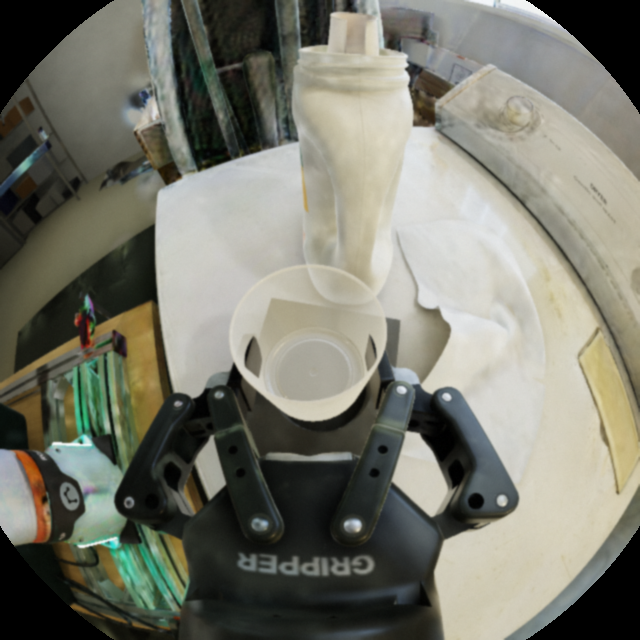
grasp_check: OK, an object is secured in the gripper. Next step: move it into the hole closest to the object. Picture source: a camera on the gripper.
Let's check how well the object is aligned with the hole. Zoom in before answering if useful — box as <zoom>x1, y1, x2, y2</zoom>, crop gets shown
<zoom>210, 300, 390, 480</zoom>
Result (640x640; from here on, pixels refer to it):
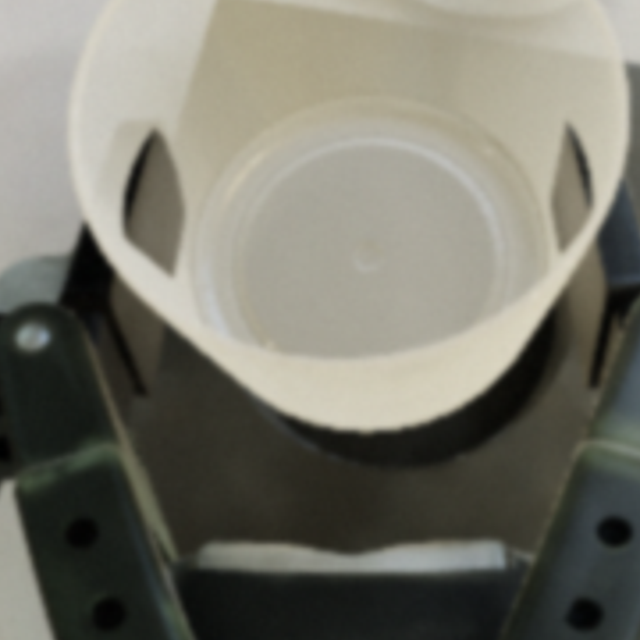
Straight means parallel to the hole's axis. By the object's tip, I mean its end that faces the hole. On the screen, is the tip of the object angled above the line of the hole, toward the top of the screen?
No
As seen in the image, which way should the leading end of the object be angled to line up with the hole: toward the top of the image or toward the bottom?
top
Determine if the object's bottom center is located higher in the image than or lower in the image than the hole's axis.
Higher
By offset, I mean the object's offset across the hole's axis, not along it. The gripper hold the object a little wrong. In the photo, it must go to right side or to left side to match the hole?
Right side
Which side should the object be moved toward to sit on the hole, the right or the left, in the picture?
right
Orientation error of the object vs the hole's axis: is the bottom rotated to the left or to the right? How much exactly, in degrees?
0°
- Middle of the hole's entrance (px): (395, 283)
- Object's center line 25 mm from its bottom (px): (360, 203)
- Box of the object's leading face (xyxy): [202, 110, 538, 427]
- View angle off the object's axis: 19°
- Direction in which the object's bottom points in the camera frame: [0.03, 0.51, 0.86]
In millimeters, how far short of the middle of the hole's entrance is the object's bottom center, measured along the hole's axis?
Hard to tell from nearly end-on: roughly 0 to 14 mm. A look from the side would settle it.
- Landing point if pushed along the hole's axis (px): (370, 266)
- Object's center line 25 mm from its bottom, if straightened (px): (361, 221)
